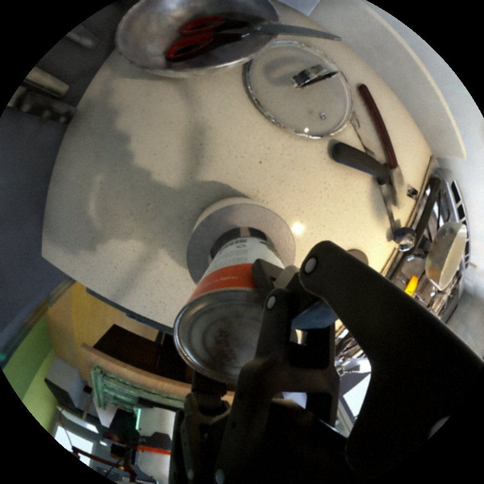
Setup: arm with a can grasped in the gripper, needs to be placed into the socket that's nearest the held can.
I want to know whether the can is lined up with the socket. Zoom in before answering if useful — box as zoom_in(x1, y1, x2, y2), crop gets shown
zoom_in(120, 160, 350, 390)
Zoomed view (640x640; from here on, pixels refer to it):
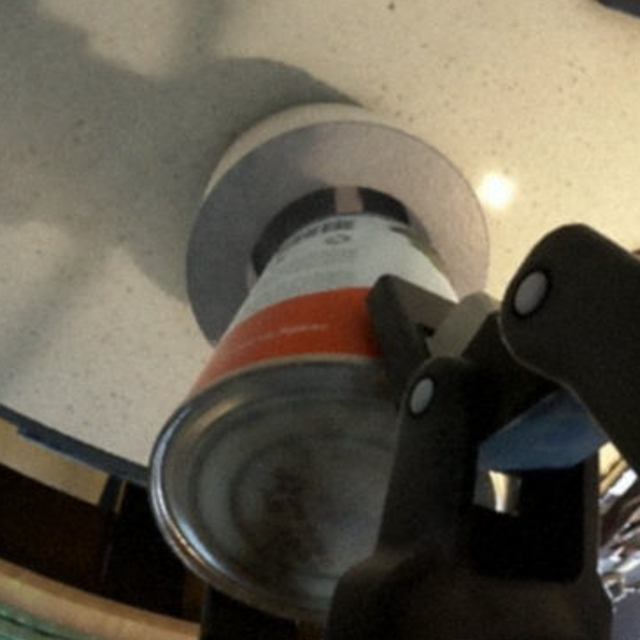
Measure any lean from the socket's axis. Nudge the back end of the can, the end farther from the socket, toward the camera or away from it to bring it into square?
Away from it
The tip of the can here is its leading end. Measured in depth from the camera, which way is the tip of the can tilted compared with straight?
Away from the camera
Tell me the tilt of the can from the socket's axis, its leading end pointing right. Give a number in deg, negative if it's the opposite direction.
+9
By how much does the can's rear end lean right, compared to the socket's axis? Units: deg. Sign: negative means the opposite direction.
-9
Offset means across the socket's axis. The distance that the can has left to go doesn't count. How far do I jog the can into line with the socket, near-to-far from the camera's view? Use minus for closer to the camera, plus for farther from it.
-7.3 mm
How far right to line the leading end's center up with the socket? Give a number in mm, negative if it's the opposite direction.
-0.7
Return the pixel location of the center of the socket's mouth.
(343, 278)
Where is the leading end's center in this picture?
(356, 308)
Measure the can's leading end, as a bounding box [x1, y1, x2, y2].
[259, 211, 454, 391]
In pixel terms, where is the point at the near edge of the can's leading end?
(325, 215)
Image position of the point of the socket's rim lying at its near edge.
(312, 191)
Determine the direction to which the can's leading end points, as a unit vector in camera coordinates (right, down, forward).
[0.06, -0.24, 0.97]
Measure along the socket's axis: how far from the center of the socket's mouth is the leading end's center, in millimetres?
12.5 mm
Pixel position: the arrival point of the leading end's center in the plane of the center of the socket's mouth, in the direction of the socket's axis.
(350, 293)
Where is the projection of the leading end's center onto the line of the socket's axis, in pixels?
(348, 292)
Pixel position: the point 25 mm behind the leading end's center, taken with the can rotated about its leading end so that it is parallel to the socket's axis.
(368, 342)
